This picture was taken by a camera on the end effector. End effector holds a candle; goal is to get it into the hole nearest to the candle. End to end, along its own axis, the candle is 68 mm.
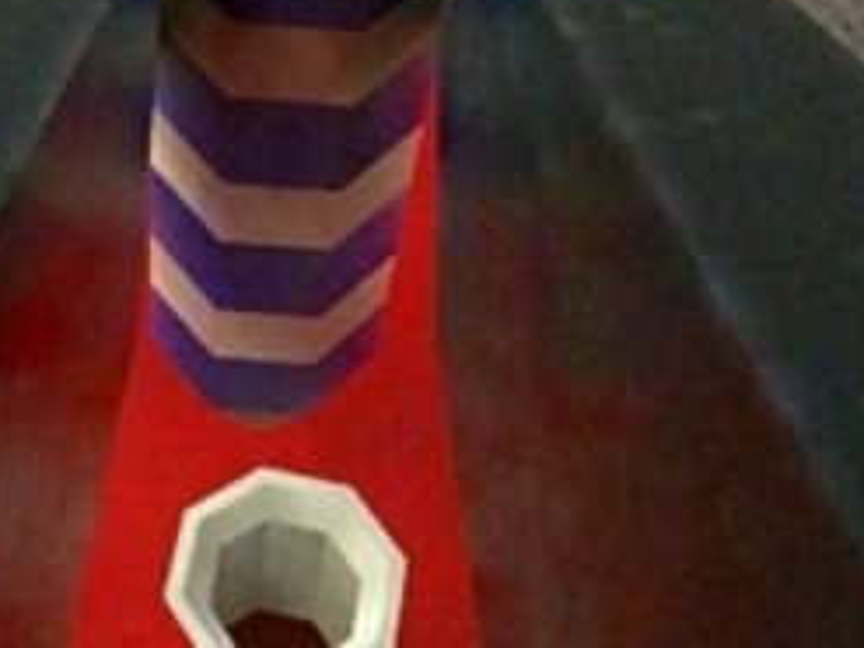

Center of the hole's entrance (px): (287, 579)
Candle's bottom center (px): (257, 378)
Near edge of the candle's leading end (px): (250, 434)
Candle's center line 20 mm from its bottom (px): (271, 237)
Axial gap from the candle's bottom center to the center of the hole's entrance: 14.1 mm
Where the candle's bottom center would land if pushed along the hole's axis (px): (242, 513)

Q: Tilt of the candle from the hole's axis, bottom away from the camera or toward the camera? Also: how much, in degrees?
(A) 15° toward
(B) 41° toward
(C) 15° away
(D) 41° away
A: C

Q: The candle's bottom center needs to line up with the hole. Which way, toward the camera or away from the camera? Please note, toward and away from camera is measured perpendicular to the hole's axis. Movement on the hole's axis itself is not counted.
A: Toward
